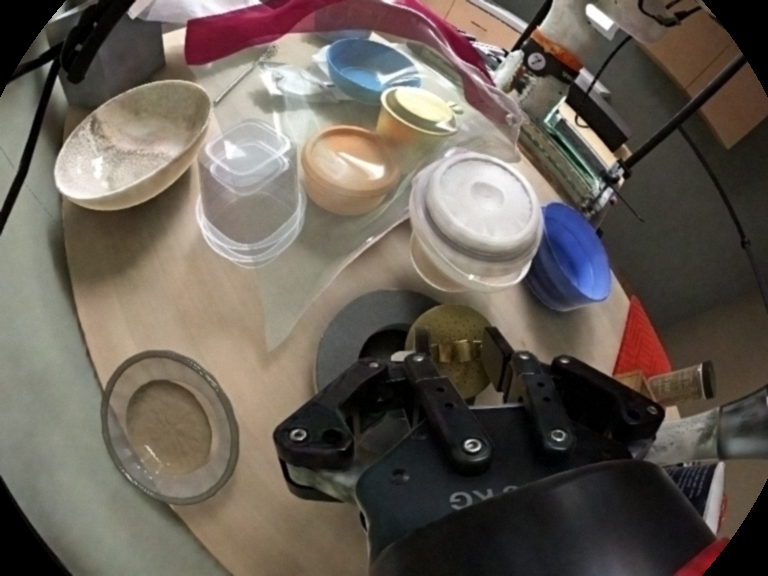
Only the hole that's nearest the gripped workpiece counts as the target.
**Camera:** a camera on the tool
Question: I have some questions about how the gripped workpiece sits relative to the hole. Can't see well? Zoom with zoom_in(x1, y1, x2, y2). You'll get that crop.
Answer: zoom_in(260, 270, 510, 520)
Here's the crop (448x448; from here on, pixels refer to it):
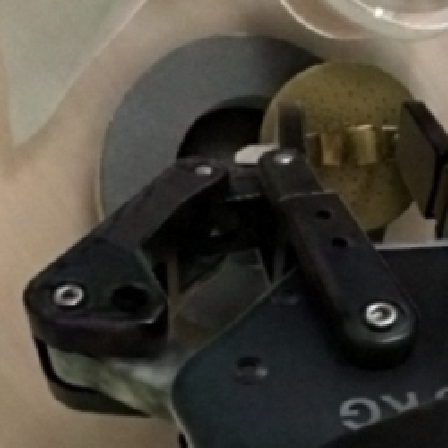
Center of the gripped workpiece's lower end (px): (346, 147)
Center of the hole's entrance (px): (260, 180)
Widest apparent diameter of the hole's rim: 174 px
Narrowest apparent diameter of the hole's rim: 161 px
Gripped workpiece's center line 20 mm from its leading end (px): (358, 141)
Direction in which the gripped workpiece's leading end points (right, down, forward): [0.04, 0.30, 0.95]
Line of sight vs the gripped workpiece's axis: 12°
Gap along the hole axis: 16.1 mm
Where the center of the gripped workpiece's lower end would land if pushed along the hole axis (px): (323, 155)

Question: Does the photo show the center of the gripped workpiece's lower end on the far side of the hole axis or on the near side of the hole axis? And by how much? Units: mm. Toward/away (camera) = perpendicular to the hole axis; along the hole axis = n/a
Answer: 26.1 mm to the far side

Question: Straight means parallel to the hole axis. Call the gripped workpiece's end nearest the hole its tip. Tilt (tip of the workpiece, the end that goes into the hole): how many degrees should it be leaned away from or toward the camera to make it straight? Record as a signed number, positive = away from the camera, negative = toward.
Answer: -21°

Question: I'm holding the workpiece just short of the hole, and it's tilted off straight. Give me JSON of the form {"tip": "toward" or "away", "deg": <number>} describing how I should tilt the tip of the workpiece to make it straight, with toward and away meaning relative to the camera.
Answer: {"tip": "toward", "deg": 21}
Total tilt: 21°
